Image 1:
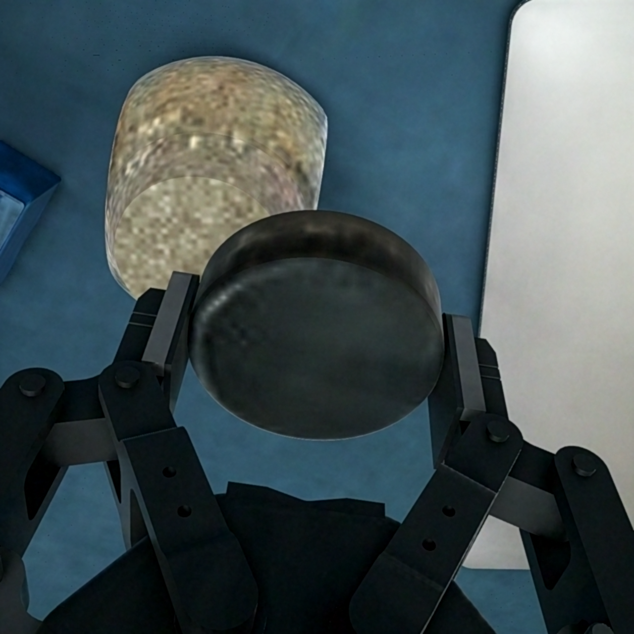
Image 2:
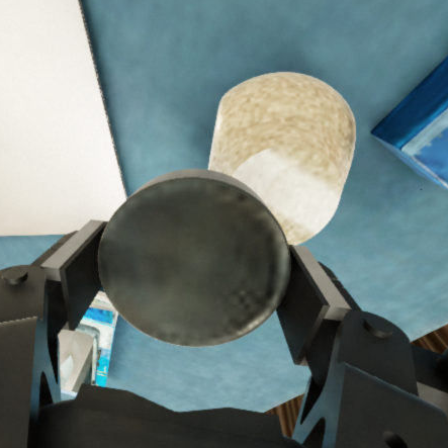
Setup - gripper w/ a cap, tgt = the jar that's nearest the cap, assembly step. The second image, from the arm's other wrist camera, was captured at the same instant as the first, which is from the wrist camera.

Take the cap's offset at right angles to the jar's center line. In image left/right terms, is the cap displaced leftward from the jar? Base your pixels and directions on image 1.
No
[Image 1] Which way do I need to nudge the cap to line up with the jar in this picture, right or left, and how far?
Left, 36.8 mm
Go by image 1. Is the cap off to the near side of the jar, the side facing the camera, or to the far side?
near
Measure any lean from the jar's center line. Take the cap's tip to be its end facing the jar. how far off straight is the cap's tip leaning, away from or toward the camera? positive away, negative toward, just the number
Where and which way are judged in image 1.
-10°
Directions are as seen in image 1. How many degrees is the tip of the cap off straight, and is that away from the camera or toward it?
10°, toward the camera
